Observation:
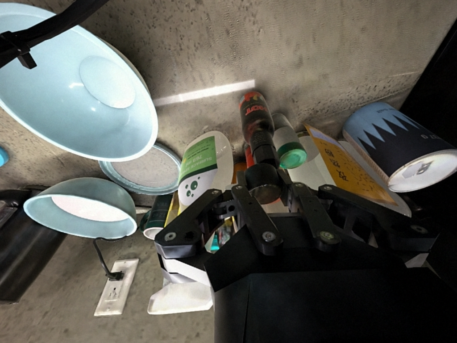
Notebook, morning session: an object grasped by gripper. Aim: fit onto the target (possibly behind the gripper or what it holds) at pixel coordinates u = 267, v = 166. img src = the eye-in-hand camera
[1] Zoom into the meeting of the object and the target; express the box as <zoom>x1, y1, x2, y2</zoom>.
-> <zoom>200, 110, 300, 210</zoom>
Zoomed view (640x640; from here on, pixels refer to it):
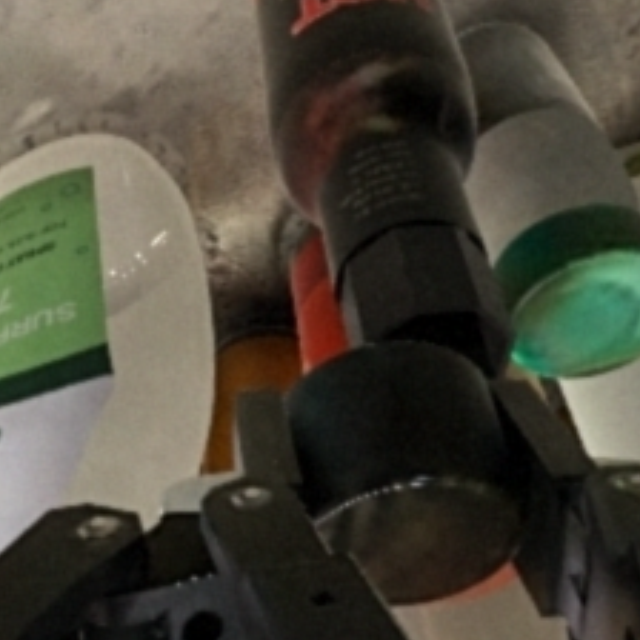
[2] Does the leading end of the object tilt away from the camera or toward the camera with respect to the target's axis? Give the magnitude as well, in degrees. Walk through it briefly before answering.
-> Leading end at [380, 416]
20 mm back along its center line: [403, 518]
If it were straight, that would be at [403, 517]
The difference has a component of 0.5 px away from the camera
At about 3.94 px/mm, that's 0.5 / 3.94 = 0.1 mm
Its back end leans asin(0.1 / 20) = 0° that way
Final answer: 0 degrees
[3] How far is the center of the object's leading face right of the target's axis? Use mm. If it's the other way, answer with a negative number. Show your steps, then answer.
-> Leading end at [380, 416], target at [435, 362]
Gap along the axis ≈ 20.1 mm
Pushed straight on, it lands at [361, 329]
Its miss has a component of 63.6 px left
Scale that way ≈ 5.81 px/mm
Offset = 63.6 / 5.81 = 10.9 mm
Final answer: -10.9
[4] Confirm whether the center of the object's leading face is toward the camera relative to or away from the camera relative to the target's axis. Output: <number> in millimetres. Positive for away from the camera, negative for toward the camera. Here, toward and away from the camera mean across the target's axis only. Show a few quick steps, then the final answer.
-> Leading end at [380, 416], target at [435, 362]
Gap along the axis ≈ 20.1 mm
Pushed straight on, it lands at [361, 329]
Its miss has a component of 49.9 px toward the camera
Scale that way ≈ 3.93 px/mm
Offset = 49.9 / 3.93 = 12.7 mm
Final answer: -12.7
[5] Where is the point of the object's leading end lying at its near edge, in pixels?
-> [359, 344]
